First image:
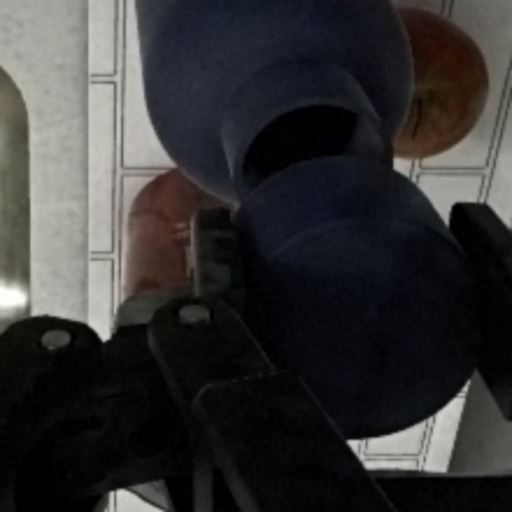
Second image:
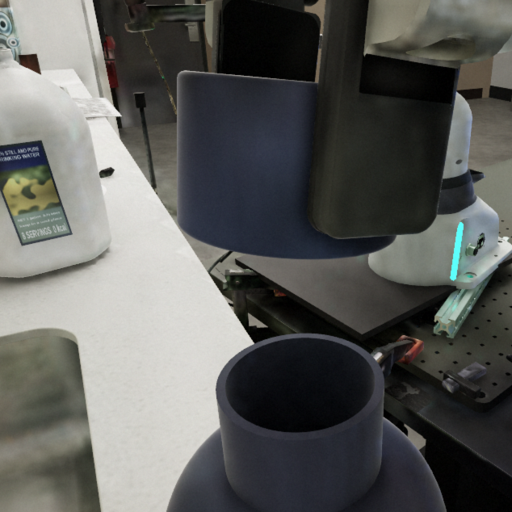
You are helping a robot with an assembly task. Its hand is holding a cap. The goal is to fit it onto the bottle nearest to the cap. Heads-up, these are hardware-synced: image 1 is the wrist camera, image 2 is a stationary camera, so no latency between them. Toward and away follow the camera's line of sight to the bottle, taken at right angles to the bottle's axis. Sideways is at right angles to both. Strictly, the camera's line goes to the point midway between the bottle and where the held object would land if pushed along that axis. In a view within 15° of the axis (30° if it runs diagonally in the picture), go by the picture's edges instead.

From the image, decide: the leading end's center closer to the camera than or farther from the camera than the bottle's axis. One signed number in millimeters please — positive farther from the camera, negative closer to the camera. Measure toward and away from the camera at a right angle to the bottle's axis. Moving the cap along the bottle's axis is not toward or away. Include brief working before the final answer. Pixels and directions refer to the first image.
The first image: leading end at [331, 257], bottle at [313, 169]
The second image: leading end at [288, 227], bottle at [300, 379]
Let g be the gap along the axis, d the offset away from the first image's camera, and s the offset to the right in the first image
s ≈ -3.2 mm
In the first image it looks 16.8 mm out along the axis: 0.54 g + 0.84 d + 0.01 s = 16.8
In the second image it looks 29.2 mm out along the axis: 0.79 g - 0.45 d - 0.41 s = 29.2
Solving: g = 34.2 mm, d = -1.9 mm
Answer: -1.9
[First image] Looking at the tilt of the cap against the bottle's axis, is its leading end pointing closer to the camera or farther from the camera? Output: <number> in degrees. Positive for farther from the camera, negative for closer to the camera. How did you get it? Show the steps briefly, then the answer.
If it were straight, the cap would be seen about 38° from end-on
It's seen about 29° from end-on
Its tail end leans 38 - 29 = 9° closer to the camera, so its leading end points farther from the camera
Answer: 9
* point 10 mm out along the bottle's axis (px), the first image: [323, 193]
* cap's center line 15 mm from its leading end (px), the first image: [346, 297]
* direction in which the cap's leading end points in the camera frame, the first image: [0.00, -0.33, 0.94]
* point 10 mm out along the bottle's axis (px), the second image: [298, 340]
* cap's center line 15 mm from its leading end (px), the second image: [293, 150]
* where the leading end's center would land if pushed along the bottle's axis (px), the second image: [295, 369]
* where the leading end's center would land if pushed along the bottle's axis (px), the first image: [297, 168]
